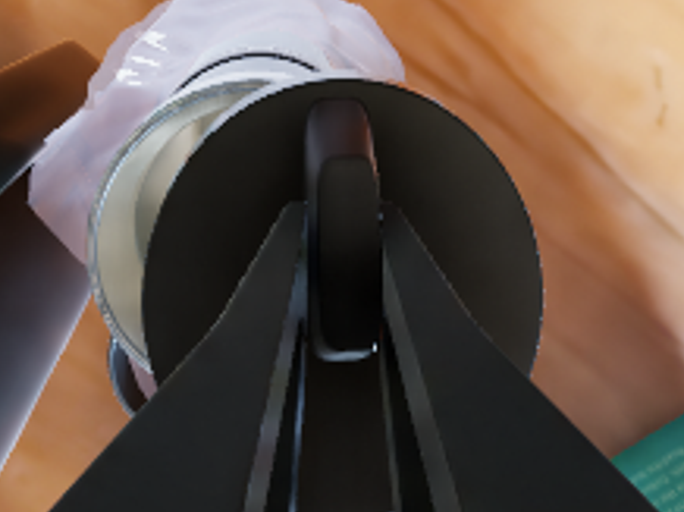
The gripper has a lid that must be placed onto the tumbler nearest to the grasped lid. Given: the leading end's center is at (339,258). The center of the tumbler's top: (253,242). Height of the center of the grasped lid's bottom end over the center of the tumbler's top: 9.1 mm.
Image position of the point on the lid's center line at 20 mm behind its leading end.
(347,289)

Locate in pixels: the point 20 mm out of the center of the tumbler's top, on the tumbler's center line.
(249,297)

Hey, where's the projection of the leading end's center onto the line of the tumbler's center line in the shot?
(251,265)

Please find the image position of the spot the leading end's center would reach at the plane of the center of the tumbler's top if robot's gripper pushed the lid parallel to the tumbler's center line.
(334,236)

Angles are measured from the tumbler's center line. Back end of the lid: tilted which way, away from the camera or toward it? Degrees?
Toward the camera, 14°

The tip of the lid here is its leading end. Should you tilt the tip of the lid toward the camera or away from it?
toward

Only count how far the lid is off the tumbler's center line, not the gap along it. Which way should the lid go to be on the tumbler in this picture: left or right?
left

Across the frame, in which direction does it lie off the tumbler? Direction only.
right
